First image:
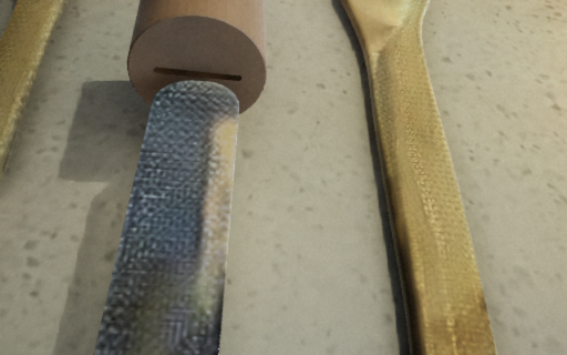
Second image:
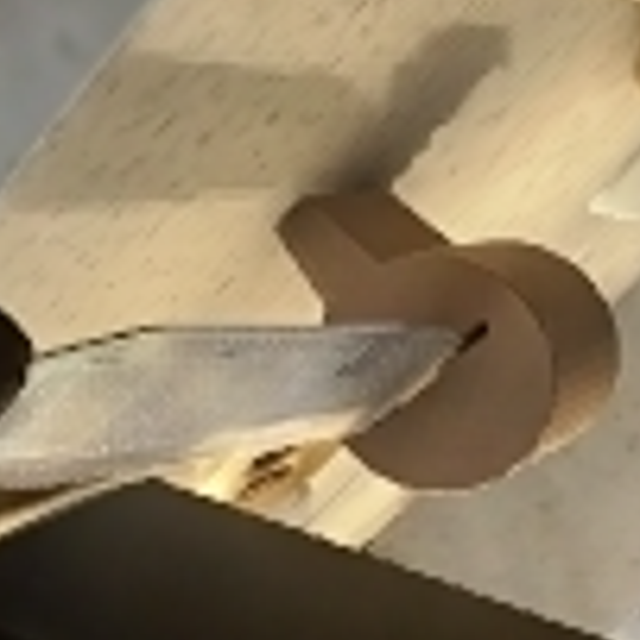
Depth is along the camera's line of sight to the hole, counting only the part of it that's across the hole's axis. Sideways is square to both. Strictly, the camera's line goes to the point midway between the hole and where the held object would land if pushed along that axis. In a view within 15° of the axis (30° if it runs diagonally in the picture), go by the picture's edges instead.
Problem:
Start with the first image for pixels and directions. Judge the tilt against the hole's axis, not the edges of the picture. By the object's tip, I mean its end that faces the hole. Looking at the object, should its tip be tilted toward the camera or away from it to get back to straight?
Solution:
away

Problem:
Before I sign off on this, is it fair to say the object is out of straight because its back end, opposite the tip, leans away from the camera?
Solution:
Yes

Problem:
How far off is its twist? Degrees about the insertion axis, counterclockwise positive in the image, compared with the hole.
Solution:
+6.1

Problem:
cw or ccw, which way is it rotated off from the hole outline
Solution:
ccw

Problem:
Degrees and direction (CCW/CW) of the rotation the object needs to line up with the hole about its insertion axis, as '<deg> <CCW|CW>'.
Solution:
6.1 CW
